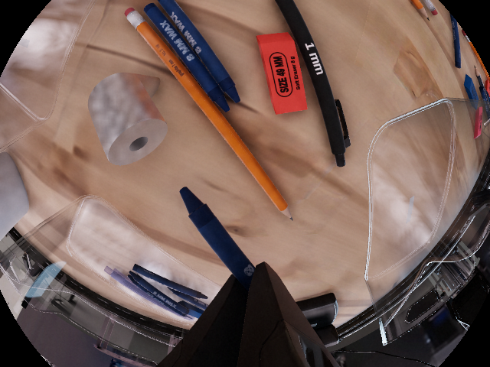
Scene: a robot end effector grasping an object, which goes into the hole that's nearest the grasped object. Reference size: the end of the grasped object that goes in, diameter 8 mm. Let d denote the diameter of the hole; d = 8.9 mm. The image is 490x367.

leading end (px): [182, 188]
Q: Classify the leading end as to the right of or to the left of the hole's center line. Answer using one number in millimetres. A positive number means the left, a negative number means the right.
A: -5.3
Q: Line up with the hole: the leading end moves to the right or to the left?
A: left
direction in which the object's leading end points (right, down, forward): [-0.58, -0.82, -0.02]
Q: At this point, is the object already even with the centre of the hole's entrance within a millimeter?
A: no
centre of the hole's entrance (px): [138, 144]
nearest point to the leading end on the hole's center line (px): [171, 198]
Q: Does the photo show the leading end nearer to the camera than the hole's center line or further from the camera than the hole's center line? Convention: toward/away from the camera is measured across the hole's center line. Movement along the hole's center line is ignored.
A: nearer
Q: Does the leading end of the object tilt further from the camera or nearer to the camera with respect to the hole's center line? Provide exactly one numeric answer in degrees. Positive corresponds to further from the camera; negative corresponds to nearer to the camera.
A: -1
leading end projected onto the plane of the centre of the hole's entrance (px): [147, 132]
